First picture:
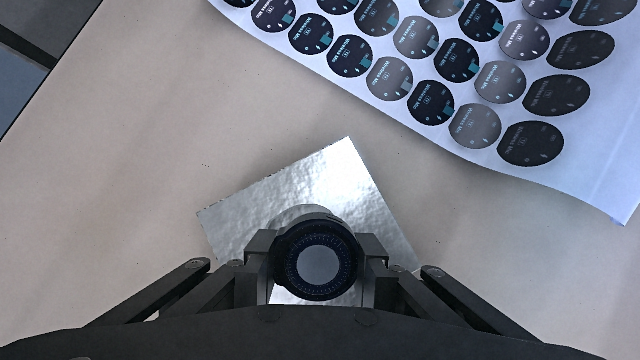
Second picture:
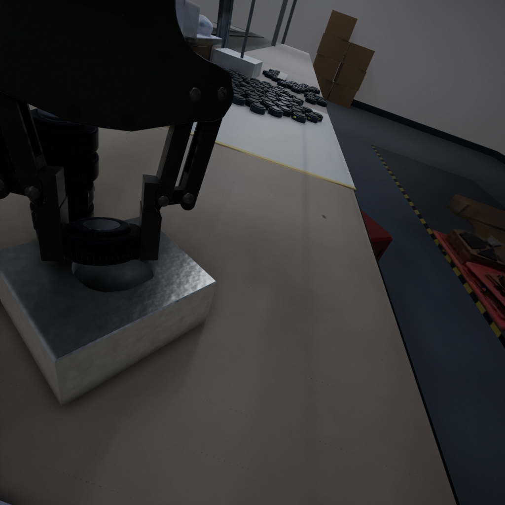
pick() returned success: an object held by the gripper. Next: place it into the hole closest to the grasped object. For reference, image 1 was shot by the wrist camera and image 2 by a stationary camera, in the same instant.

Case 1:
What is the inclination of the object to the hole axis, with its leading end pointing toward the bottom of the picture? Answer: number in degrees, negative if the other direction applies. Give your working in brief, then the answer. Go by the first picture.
Leading end at (315, 249)
10 mm back along its center line: (315, 262)
If it were straight, that would be at (314, 253)
The difference has a component of 9.2 px toward the bottom of the picture
At about 3.11 px/mm, that's 9.2 / 3.11 = 3.0 mm
Its rear end leans asin(3.0 / 10) = 17° that way, so its leading end points toward the top of the picture
So: -17

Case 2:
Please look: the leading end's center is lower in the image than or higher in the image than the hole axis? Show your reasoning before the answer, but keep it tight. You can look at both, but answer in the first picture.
Leading end at (315, 249), hole at (304, 244)
Gap along the axis ≈ 6.4 mm
Pushed straight in, it lands at (315, 248)
Its miss has a component of 4.0 px toward the bottom of the picture
Scale that way ≈ 2.62 px/mm
Offset = 4.0 / 2.62 = 1.5 mm
So: Lower
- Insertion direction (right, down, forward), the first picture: [0.00, 0.15, 0.99]
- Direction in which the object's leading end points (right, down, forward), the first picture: [-0.01, -0.15, 0.99]
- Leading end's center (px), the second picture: (104, 251)
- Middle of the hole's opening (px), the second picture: (116, 265)
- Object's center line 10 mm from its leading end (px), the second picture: (104, 229)
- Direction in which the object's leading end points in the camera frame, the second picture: [-0.16, 0.92, 0.36]
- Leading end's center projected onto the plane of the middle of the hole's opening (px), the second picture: (104, 263)

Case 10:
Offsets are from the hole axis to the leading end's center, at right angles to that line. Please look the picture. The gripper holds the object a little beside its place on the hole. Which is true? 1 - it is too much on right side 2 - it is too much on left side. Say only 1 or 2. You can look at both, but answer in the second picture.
2
